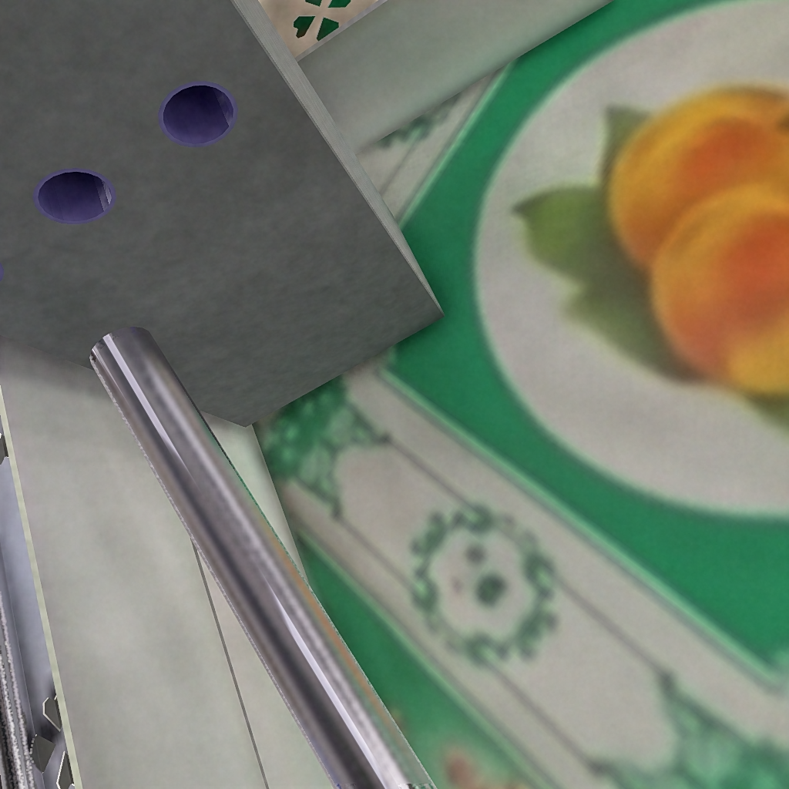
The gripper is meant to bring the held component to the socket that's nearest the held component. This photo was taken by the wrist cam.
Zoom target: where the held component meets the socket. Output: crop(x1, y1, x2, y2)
crop(0, 100, 470, 570)
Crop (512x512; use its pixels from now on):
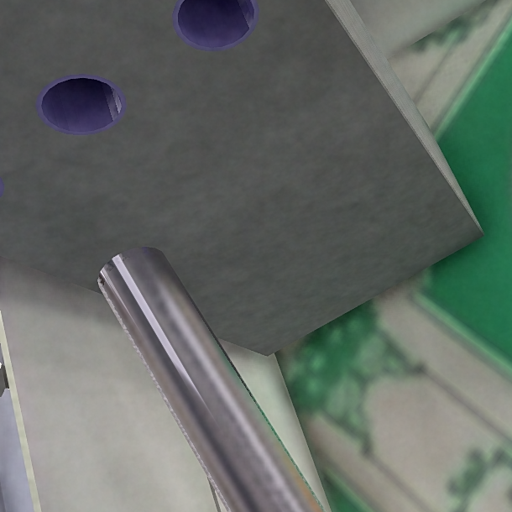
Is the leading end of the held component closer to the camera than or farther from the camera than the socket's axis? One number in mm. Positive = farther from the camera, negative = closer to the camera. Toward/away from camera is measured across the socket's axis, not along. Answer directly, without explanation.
-0.2
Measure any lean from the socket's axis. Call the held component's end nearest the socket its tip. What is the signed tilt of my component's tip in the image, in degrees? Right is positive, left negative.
-11.3°
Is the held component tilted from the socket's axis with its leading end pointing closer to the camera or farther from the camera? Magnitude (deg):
Farther, 5.1°
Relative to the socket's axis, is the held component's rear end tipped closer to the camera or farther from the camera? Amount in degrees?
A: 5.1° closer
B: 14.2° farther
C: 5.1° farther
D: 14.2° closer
A
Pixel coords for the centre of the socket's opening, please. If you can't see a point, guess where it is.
(82, 106)
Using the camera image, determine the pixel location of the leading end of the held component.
(133, 271)
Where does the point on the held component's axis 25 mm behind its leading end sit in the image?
(243, 455)
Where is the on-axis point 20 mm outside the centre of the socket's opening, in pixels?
(121, 238)
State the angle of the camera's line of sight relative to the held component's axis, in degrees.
53.6°
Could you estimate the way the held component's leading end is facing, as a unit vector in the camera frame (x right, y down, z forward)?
[-0.58, -0.74, 0.35]
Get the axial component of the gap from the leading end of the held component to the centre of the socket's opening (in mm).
24.6 mm
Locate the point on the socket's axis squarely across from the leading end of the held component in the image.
(131, 272)
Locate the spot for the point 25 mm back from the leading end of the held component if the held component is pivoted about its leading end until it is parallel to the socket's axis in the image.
(195, 484)
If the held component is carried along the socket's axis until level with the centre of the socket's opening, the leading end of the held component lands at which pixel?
(83, 104)
